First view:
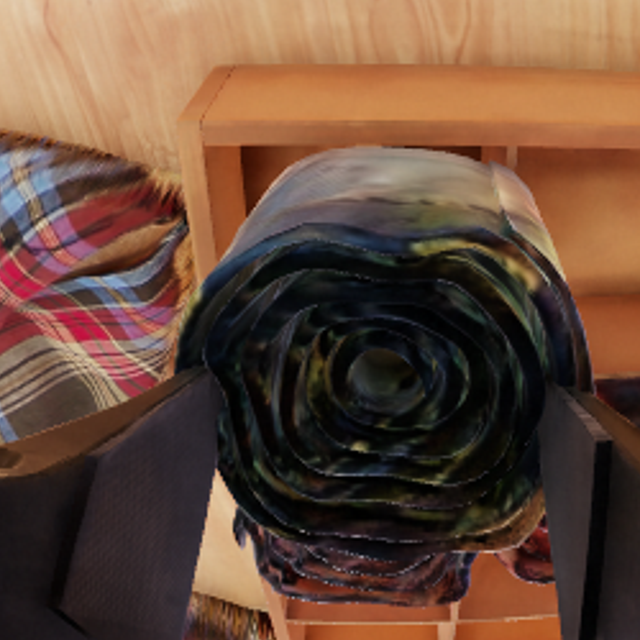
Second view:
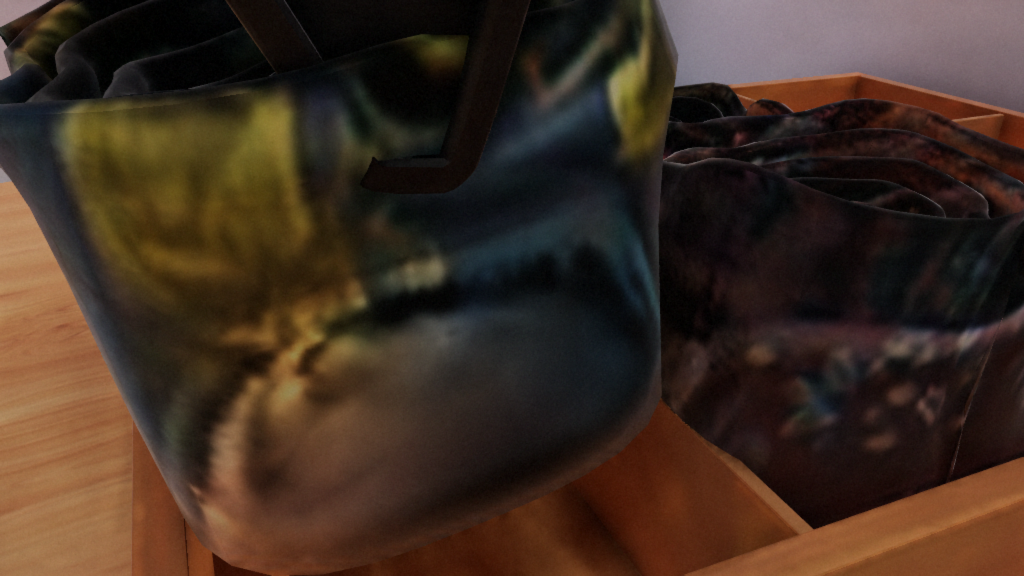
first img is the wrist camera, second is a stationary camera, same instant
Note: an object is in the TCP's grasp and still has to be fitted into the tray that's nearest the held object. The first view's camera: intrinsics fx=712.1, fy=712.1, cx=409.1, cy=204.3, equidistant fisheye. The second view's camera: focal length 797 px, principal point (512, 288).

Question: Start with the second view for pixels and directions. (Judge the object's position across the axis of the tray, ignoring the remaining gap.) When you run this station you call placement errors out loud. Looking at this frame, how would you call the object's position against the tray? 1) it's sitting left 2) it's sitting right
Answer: 1
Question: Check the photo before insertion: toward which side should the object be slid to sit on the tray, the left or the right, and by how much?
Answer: The right, 6 mm
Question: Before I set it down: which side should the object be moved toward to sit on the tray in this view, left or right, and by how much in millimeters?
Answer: Right, 6 millimeters
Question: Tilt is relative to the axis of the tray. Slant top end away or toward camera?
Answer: away
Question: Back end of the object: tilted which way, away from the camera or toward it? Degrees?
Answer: Toward the camera, 7°
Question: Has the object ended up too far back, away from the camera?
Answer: Yes
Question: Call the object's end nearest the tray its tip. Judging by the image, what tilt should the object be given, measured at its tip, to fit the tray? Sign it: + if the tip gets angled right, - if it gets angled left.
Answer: -8°
